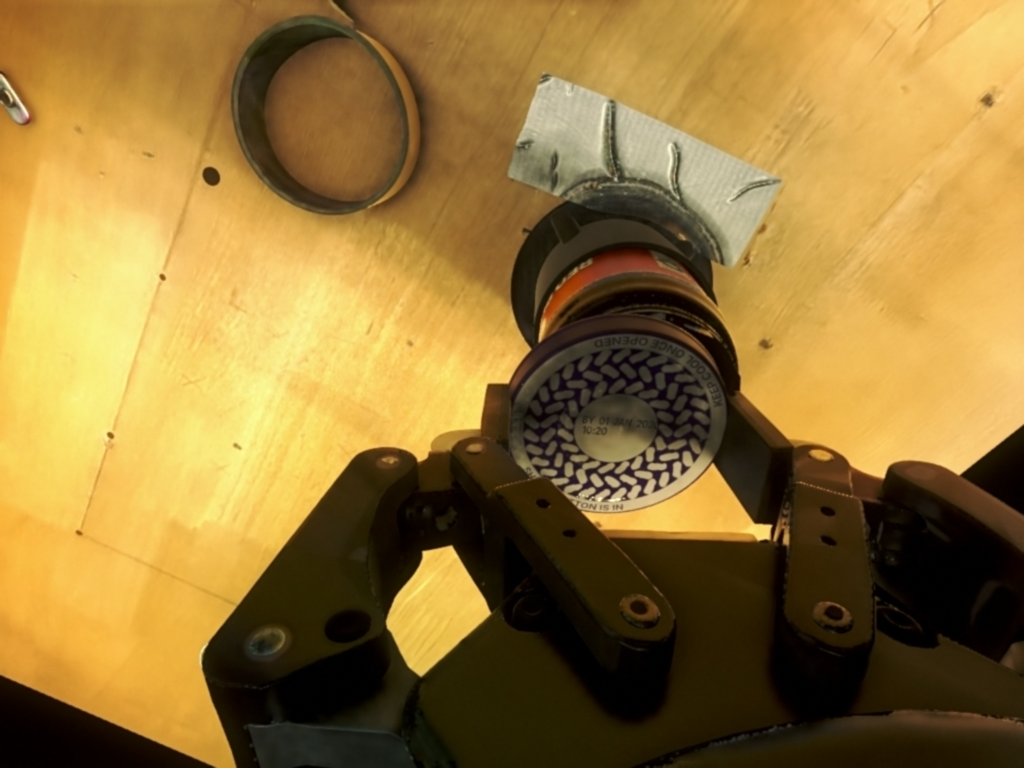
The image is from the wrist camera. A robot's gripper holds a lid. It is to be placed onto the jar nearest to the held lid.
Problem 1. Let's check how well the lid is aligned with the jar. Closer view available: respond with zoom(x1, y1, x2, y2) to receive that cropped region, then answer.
zoom(360, 170, 790, 600)
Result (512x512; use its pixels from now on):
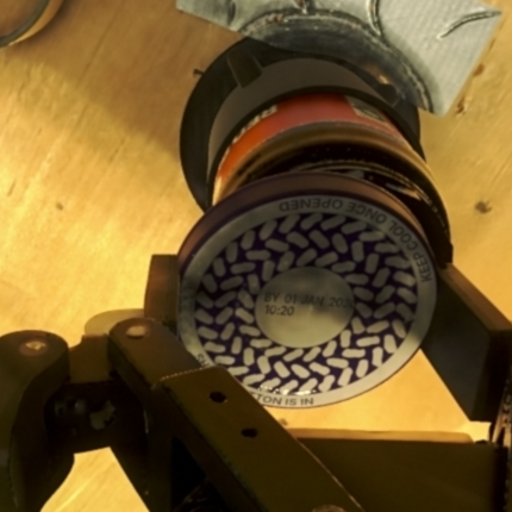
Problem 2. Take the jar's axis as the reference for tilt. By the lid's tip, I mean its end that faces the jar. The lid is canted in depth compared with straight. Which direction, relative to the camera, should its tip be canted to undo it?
Away from the camera
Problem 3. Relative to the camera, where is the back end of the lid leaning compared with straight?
Away from the camera
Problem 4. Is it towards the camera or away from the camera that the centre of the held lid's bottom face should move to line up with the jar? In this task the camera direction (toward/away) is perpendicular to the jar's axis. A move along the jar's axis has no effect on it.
away
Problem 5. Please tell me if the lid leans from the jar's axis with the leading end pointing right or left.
left
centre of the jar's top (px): (338, 284)
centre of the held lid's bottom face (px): (299, 290)
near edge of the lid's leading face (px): (271, 174)
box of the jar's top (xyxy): [228, 178, 453, 375]
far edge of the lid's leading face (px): (321, 384)
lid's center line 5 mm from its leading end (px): (302, 301)
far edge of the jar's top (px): (358, 374)
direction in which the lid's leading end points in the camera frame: [0.01, -0.51, 0.86]
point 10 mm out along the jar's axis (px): (344, 302)
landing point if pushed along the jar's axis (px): (296, 276)
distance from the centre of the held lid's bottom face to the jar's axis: 11.2 mm
